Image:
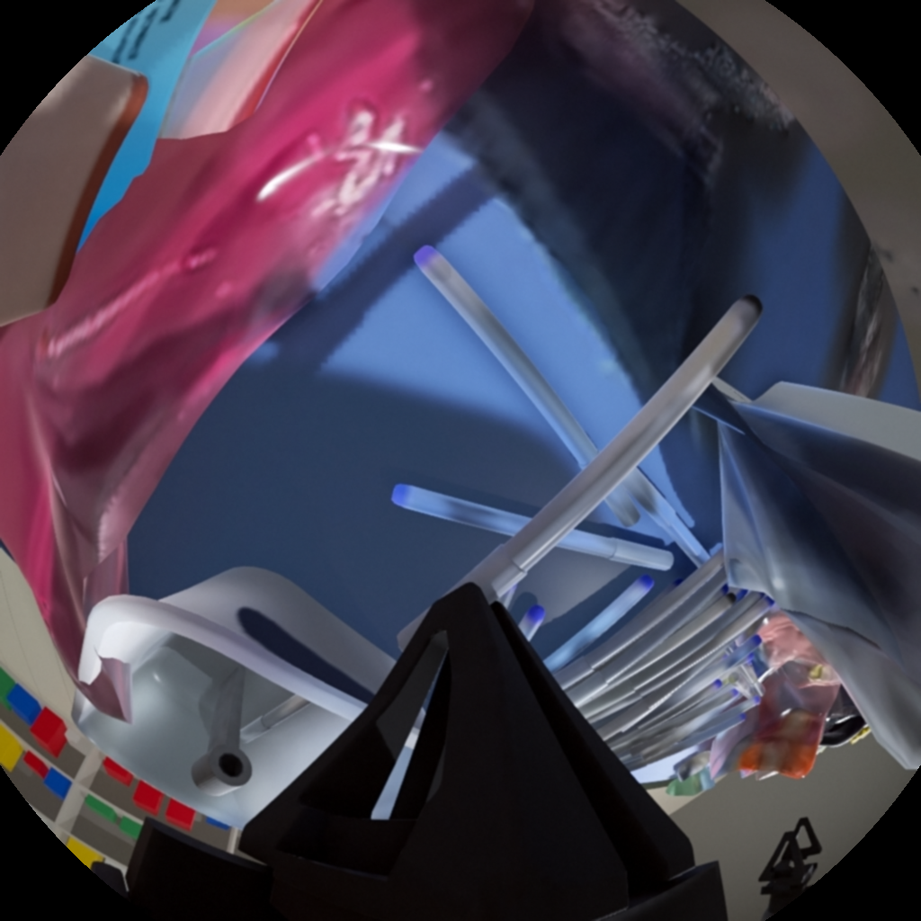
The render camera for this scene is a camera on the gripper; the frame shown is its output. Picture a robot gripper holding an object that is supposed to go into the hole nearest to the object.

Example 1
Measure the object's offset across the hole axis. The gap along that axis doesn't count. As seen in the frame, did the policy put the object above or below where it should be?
Above

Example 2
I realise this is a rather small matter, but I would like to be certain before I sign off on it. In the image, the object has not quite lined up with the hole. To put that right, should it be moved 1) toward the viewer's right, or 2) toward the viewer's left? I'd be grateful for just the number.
2
